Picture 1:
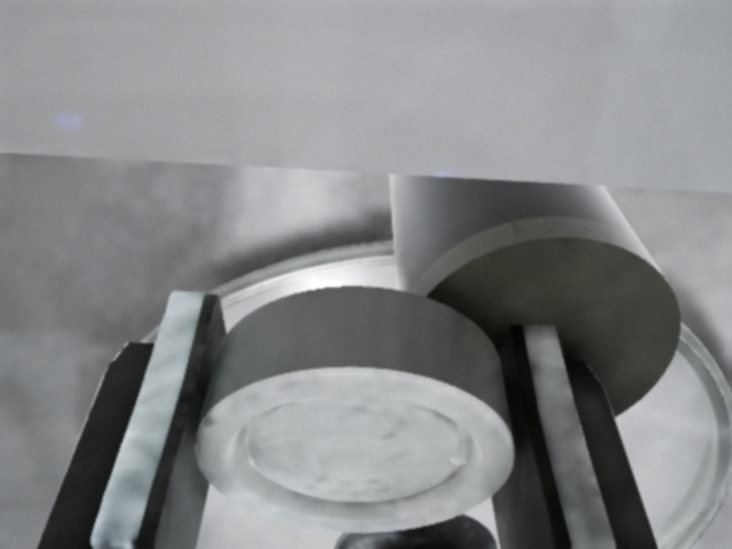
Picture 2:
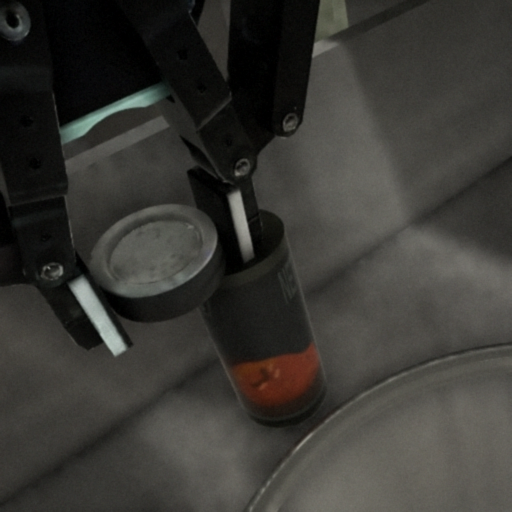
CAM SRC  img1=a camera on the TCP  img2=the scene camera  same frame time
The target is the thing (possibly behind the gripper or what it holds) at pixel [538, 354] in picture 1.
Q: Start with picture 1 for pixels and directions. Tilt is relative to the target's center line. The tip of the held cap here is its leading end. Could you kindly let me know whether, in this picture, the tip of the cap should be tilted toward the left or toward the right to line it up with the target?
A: The tip should be tilted toward the left.
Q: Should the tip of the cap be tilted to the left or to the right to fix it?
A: The tip should be tilted to the left.
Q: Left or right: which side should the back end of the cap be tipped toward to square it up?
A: Right
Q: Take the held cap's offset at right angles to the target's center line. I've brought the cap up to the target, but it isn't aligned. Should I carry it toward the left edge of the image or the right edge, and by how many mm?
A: The right edge, 26.4 mm
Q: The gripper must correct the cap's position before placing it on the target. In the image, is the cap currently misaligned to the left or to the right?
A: To the left
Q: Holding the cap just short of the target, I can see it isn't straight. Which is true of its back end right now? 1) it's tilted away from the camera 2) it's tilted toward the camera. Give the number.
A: 1
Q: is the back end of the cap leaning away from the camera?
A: yes
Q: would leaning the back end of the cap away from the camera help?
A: no
